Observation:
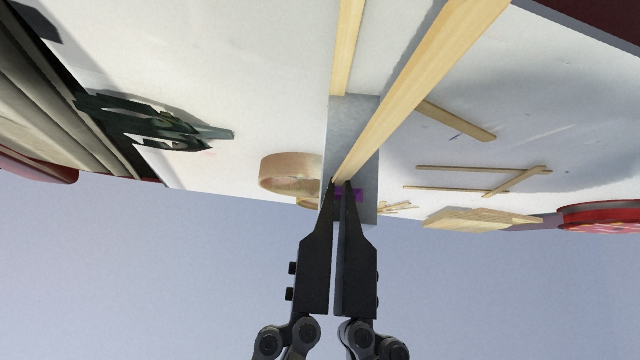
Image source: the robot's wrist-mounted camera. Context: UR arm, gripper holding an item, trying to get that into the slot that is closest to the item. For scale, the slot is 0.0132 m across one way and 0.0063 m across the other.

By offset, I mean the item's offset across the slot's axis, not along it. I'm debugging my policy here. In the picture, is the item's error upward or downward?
Upward
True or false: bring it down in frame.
True
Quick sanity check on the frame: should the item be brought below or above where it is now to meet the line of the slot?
Below
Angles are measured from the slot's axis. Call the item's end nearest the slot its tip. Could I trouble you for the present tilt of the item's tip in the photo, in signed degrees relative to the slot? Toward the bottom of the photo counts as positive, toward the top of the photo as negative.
-2°
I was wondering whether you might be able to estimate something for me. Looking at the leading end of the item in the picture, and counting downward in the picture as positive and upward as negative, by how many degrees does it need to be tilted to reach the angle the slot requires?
+2°
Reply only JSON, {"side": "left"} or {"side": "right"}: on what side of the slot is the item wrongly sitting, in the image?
{"side": "left"}
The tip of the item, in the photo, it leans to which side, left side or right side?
left
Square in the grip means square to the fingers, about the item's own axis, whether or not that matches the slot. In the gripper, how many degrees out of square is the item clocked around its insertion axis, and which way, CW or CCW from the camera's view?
21° CCW
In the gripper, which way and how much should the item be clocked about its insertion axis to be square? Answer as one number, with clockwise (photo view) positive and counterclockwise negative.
21°
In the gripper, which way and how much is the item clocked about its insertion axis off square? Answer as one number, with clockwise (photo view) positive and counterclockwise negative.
-21°
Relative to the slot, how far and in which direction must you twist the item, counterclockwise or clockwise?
Twist it 20° clockwise.
